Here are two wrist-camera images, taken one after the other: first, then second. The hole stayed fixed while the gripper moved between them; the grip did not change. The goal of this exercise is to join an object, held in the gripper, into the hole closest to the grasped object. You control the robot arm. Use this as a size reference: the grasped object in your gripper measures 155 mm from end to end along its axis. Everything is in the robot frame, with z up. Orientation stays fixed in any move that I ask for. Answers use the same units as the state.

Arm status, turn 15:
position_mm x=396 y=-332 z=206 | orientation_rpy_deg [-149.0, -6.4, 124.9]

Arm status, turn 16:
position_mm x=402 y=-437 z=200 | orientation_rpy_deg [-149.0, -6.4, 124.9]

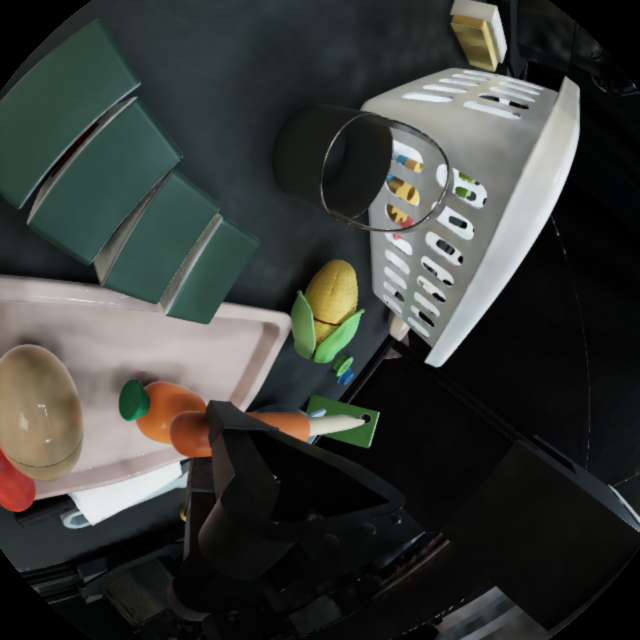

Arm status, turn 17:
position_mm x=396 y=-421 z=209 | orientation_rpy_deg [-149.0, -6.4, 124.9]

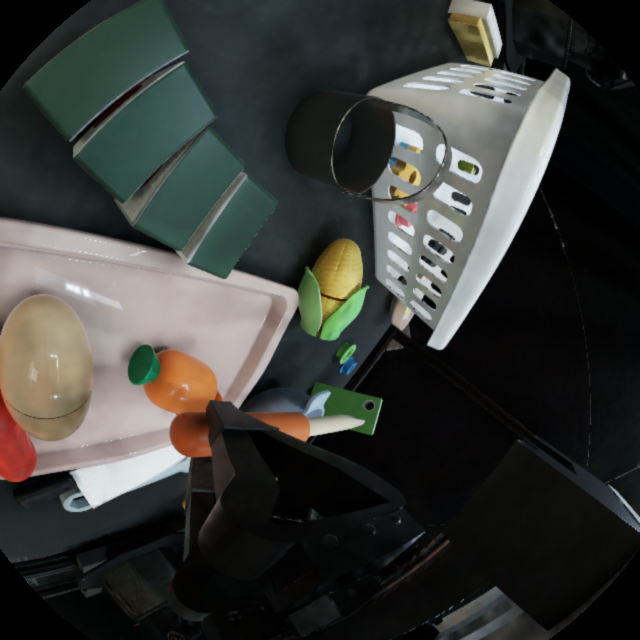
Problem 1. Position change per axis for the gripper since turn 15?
x=0 y=-89 z=3
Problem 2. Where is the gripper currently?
x=396 y=-421 z=209
